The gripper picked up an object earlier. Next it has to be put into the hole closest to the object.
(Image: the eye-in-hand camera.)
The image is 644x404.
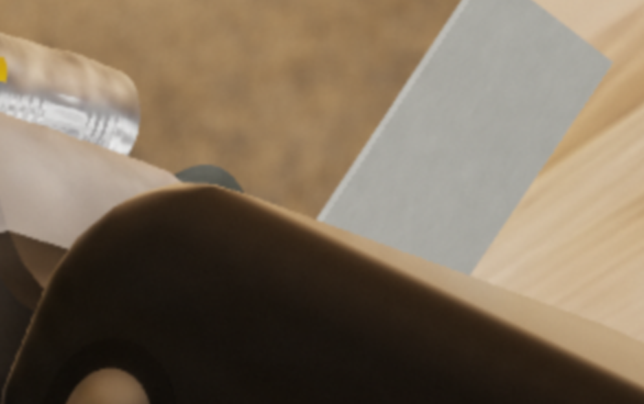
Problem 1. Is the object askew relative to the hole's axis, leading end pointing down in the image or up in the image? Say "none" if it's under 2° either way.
Up
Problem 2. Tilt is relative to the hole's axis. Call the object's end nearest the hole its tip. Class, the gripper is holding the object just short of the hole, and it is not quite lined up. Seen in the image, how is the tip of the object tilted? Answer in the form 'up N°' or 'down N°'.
up 7°
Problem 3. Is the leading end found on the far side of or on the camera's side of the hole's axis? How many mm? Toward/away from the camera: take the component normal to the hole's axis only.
Camera's side, 15.6 mm
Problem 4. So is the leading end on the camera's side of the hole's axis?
Yes
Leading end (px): [99, 122]
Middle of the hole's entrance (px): [195, 222]
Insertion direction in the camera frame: [0.62, 0.33, 0.72]
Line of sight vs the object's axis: 41°
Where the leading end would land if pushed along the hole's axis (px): [353, 246]
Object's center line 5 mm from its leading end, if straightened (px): [54, 100]
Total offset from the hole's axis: 16.0 mm
